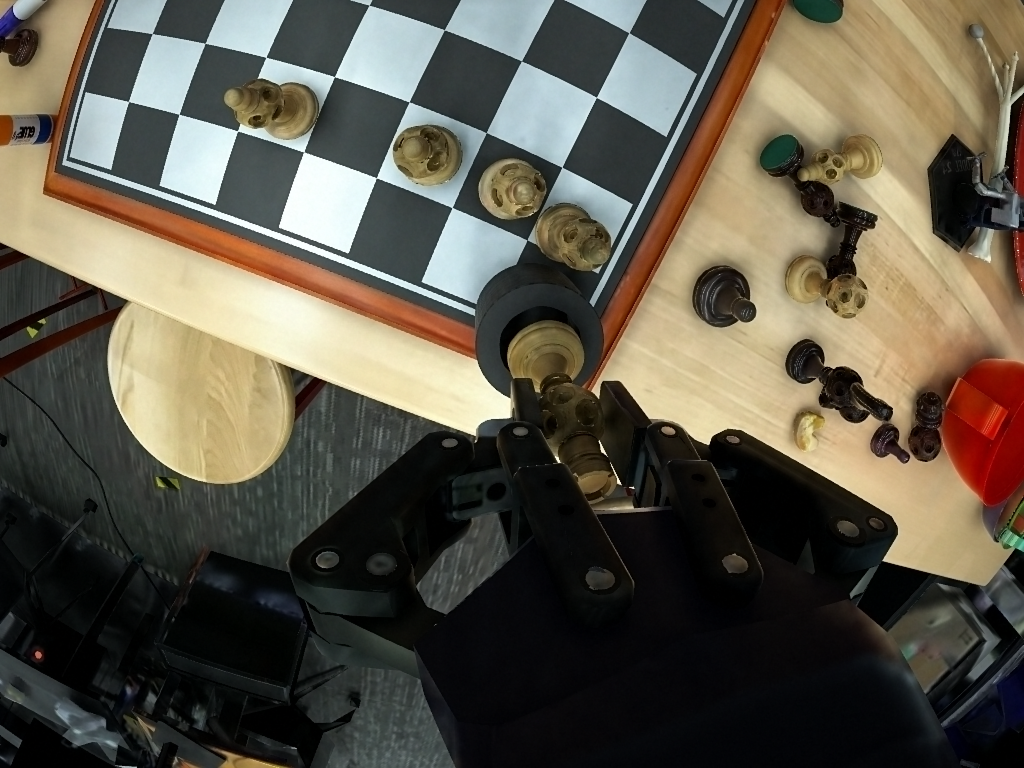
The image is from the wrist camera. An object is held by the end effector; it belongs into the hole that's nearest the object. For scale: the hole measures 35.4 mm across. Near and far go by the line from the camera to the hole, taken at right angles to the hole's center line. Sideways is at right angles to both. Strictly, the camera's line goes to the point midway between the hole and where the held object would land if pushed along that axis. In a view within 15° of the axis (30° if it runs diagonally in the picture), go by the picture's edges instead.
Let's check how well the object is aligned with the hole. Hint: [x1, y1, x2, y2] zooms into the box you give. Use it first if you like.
[410, 230, 680, 500]
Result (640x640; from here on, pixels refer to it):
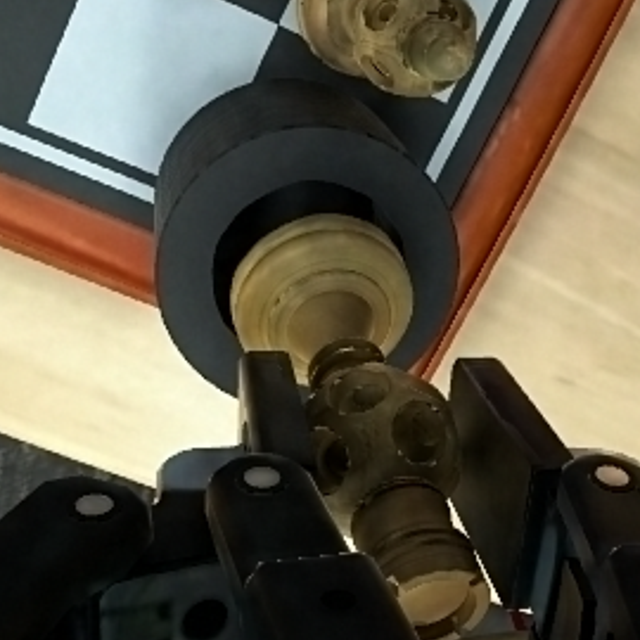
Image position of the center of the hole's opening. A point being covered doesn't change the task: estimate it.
(310, 275)
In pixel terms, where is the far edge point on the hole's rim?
(341, 359)
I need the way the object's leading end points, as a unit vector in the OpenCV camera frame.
[-0.15, -0.59, 0.79]
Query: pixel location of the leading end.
(317, 287)
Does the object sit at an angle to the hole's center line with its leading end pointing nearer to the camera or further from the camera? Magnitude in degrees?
Nearer, 13°
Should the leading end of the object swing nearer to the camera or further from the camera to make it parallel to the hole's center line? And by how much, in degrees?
Further, 13°
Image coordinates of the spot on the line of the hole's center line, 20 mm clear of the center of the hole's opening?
(326, 318)
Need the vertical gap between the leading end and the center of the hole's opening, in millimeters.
6.1 mm
